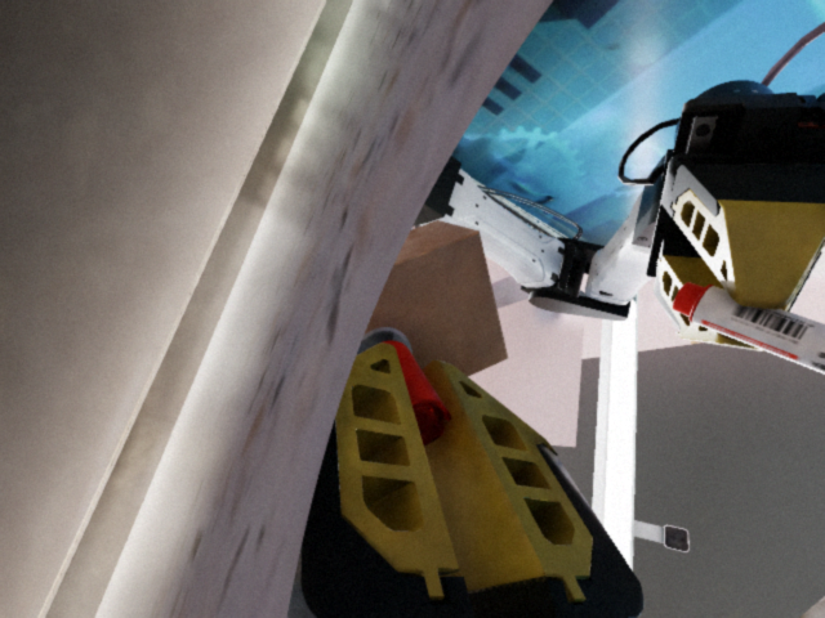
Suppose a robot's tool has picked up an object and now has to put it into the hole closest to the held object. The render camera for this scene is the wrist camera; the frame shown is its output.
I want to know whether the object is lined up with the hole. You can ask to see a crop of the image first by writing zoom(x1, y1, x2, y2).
zoom(300, 270, 480, 450)
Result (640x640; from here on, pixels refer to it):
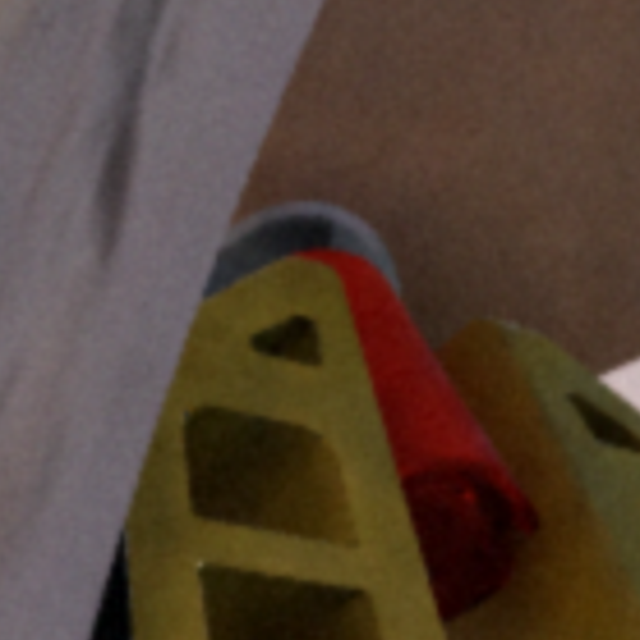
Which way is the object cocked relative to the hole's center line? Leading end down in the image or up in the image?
up
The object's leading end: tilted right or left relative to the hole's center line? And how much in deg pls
right, 1 degree
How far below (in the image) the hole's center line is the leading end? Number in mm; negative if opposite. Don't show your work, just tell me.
-2
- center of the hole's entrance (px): (294,302)
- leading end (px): (313,325)
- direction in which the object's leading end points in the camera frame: [-0.30, -0.38, 0.88]
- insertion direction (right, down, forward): [-0.31, -0.29, 0.91]
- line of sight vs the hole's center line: 27 degrees
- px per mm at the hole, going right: 10.2
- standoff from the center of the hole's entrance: 10 mm
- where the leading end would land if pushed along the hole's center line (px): (285,283)
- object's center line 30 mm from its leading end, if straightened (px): (422,496)
